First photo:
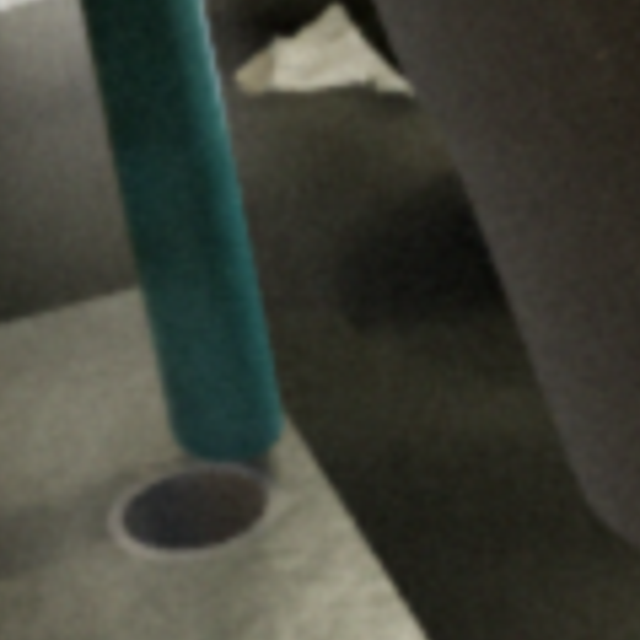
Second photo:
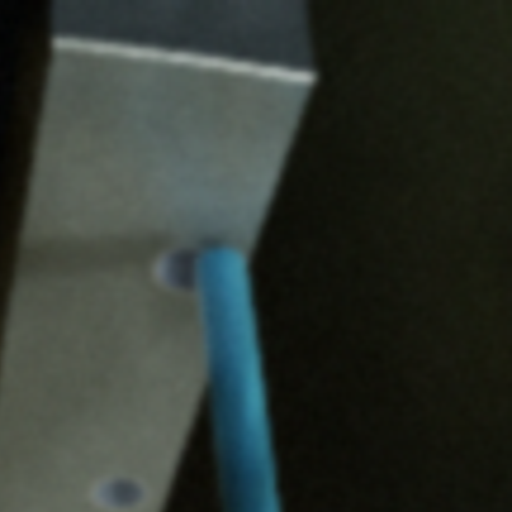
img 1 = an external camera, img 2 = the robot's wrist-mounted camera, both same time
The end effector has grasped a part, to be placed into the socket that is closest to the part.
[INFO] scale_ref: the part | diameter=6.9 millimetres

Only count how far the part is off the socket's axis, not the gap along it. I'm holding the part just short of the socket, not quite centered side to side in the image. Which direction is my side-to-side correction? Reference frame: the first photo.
Leftward.
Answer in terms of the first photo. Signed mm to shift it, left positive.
3.2 mm
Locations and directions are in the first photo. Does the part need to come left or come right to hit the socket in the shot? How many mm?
Left, 3.2 mm
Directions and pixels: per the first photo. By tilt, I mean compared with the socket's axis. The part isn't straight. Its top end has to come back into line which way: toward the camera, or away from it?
away
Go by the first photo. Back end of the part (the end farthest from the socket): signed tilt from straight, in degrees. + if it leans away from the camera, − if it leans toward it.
-3.8°
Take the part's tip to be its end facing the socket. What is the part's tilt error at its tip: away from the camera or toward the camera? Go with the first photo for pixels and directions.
The tip is off by 3.8° away from the camera.
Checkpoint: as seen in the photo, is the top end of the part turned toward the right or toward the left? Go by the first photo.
right
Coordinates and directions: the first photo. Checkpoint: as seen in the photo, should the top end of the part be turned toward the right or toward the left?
left
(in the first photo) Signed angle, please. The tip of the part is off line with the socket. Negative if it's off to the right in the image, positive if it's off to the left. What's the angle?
4.8°
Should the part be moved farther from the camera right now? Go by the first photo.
No
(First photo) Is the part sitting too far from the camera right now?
Yes
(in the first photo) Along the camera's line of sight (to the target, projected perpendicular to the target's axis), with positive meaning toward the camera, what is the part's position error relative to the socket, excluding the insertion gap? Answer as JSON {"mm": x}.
{"mm": -4.6}
